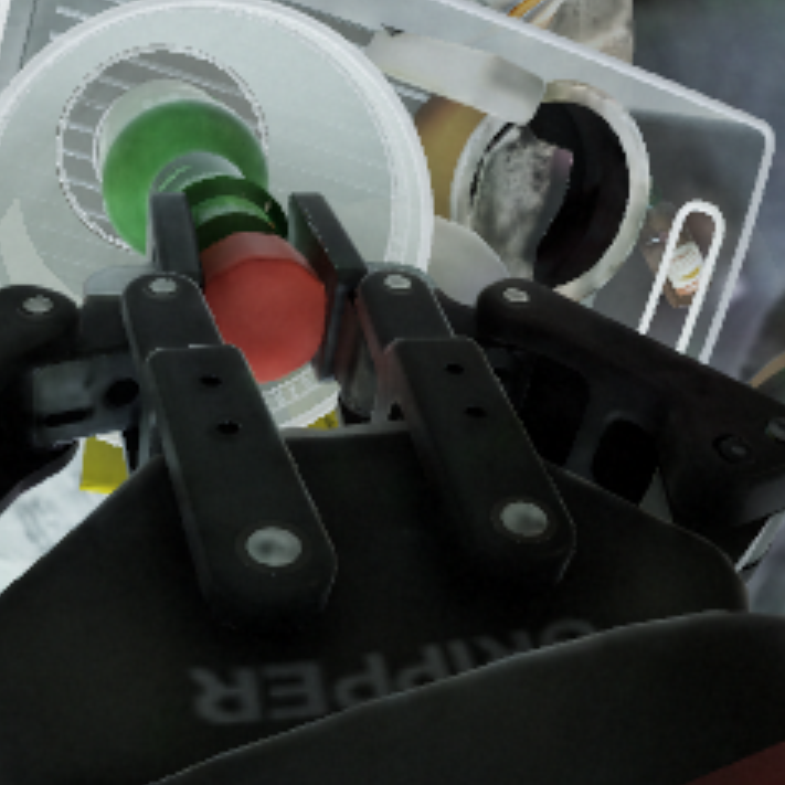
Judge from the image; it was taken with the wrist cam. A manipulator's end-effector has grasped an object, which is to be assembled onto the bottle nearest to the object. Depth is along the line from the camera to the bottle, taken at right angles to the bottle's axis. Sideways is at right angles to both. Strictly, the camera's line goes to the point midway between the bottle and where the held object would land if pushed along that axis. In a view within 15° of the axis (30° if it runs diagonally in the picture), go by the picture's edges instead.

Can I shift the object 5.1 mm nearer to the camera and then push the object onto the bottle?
No. Tilt the object's back end 3 degrees nearer to the camera, pivoting on its leading end. Then make that move, and push it straight on.

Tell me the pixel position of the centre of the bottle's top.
(233, 266)

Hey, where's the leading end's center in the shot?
(247, 292)

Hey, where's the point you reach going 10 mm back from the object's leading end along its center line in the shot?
(258, 313)

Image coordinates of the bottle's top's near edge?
(208, 218)

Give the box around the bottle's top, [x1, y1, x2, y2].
[178, 212, 288, 318]

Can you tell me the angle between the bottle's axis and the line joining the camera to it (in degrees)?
19 degrees

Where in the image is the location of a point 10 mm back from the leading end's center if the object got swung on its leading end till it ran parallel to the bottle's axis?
(257, 310)

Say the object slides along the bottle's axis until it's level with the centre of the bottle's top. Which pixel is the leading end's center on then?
(246, 289)
